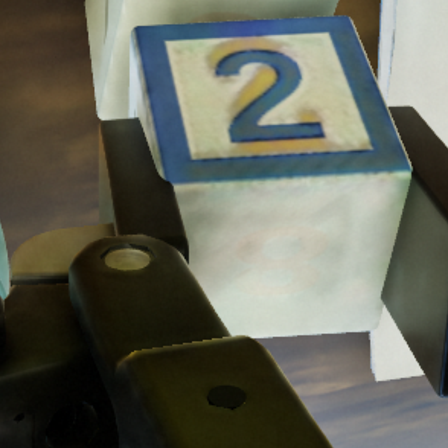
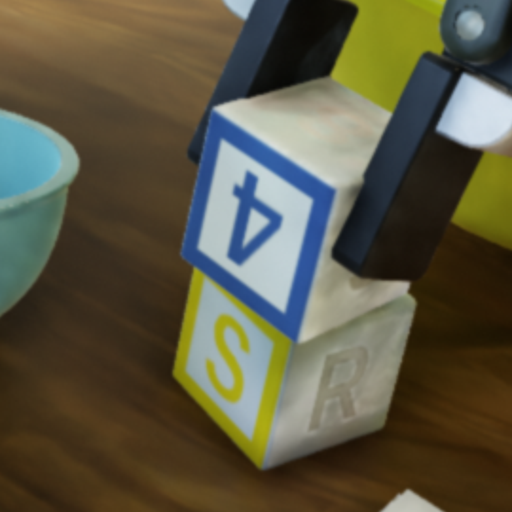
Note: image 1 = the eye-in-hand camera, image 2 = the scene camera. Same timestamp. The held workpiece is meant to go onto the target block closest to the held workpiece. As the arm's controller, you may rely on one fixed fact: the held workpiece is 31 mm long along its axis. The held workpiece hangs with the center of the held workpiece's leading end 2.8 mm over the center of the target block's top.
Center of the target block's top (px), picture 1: [218, 52]
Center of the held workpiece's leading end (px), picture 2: [293, 276]
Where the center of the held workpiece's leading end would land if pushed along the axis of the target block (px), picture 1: [230, 87]
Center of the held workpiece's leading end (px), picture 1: [233, 100]
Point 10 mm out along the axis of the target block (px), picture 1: [229, 100]
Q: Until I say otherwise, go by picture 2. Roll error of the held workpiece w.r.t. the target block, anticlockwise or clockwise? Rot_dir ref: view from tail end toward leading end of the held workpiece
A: Anticlockwise
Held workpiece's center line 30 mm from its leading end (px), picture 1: [274, 262]
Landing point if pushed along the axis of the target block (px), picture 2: [290, 289]
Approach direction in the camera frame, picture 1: [-0.06, -0.68, 0.73]
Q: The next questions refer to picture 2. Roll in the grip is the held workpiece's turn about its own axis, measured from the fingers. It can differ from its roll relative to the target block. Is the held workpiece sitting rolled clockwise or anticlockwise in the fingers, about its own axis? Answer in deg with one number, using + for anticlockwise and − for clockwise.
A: 1.0
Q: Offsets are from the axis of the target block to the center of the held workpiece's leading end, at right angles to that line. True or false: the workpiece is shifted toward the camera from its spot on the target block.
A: True
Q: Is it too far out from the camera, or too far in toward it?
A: Too far in toward the camera, 6.7 mm.
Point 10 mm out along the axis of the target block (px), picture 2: [317, 225]
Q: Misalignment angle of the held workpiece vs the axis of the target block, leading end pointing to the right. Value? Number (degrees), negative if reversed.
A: -0.6
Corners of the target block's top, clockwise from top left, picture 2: [195, 245], [319, 216], [420, 300], [293, 338]
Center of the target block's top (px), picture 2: [307, 272]
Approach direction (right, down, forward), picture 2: [-0.17, 0.91, 0.36]
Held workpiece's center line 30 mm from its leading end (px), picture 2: [328, 128]
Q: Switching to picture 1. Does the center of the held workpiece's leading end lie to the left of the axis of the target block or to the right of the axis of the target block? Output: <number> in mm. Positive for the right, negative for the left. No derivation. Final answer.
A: 0.5
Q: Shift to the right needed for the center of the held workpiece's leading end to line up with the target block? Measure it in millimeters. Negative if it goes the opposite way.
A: -0.5
